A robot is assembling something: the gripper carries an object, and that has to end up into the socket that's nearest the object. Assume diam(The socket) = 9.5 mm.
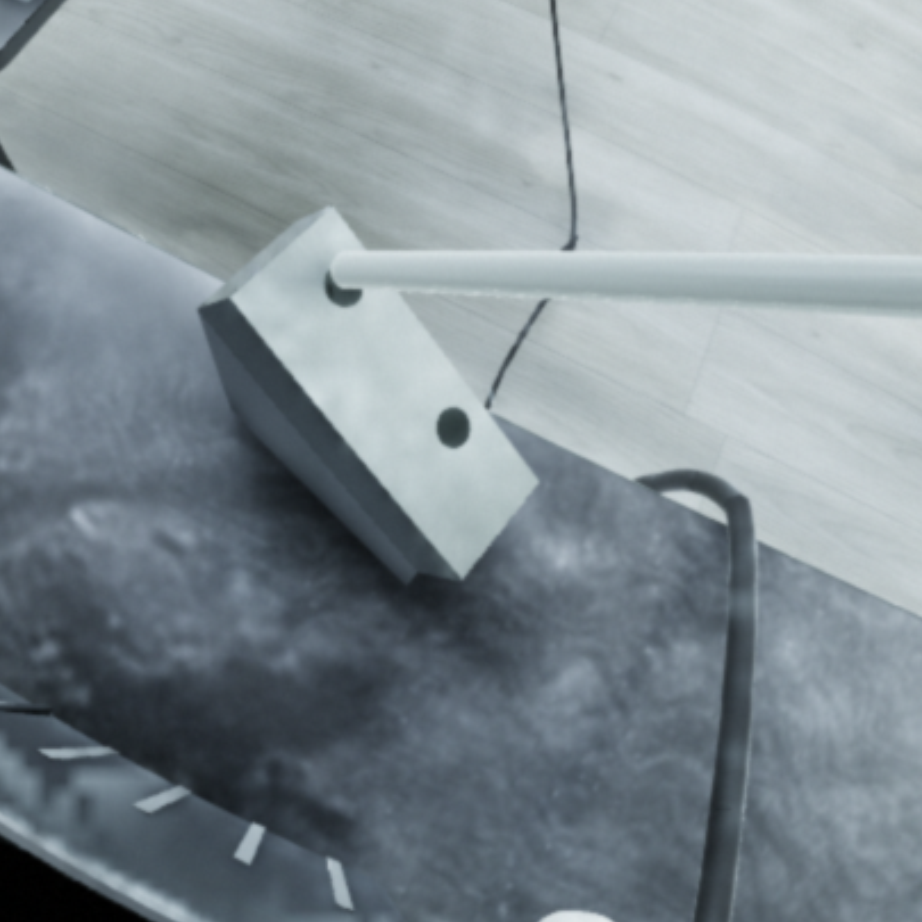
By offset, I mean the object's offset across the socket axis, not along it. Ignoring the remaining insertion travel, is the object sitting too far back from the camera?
No.

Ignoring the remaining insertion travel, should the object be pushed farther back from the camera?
Yes.

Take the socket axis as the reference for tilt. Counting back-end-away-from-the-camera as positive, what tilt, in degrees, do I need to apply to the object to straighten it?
-5.3 degrees

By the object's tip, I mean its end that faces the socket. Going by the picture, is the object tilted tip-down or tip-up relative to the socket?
tip-up

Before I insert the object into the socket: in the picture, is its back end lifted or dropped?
Dropped

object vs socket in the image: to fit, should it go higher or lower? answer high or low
low

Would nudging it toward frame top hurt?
Yes
